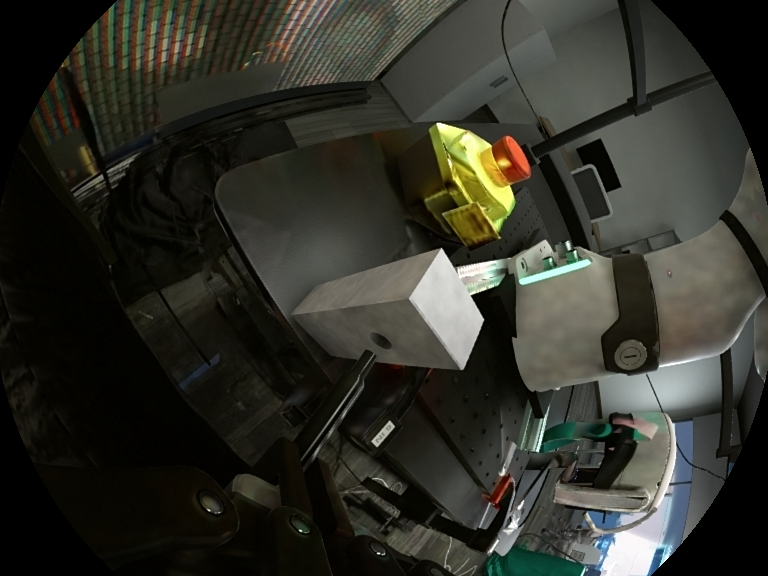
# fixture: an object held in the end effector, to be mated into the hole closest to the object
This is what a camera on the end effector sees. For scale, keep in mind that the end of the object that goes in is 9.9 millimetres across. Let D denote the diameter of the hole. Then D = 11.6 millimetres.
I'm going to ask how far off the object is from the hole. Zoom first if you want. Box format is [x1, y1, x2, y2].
[290, 290, 430, 430]
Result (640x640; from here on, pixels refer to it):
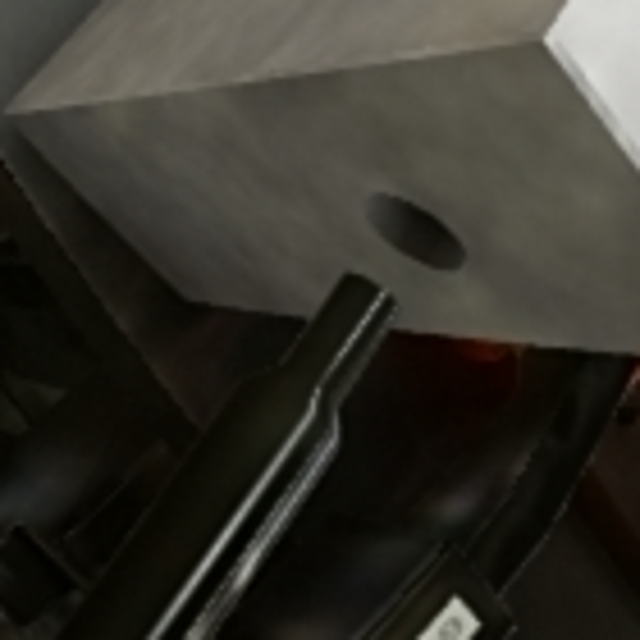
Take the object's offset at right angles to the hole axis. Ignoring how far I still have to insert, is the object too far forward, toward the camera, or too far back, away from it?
It's too far forward.
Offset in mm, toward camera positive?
8.6 mm
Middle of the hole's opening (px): (414, 233)
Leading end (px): (370, 293)
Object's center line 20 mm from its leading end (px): (241, 482)
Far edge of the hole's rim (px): (401, 252)
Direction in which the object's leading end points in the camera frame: [0.50, -0.67, 0.55]
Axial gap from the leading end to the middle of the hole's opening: 10.9 mm
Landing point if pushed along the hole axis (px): (433, 199)
